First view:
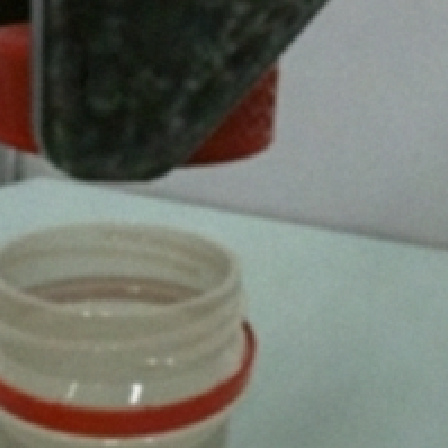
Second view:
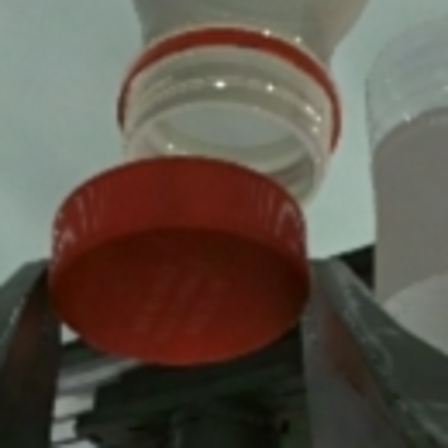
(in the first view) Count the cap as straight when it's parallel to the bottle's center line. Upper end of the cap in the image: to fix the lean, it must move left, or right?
left
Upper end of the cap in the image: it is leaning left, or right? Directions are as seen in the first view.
right
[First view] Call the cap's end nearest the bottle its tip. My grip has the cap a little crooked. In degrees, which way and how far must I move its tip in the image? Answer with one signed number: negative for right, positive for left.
-3°
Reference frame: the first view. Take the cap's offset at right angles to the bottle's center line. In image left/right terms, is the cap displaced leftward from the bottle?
No
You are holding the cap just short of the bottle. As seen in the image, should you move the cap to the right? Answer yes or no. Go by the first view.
No
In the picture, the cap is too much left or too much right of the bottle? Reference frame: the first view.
Too much right
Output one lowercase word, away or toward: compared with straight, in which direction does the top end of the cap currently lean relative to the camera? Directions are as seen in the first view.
toward
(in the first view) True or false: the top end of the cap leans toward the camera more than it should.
True
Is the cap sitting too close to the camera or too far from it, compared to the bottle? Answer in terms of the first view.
Too far
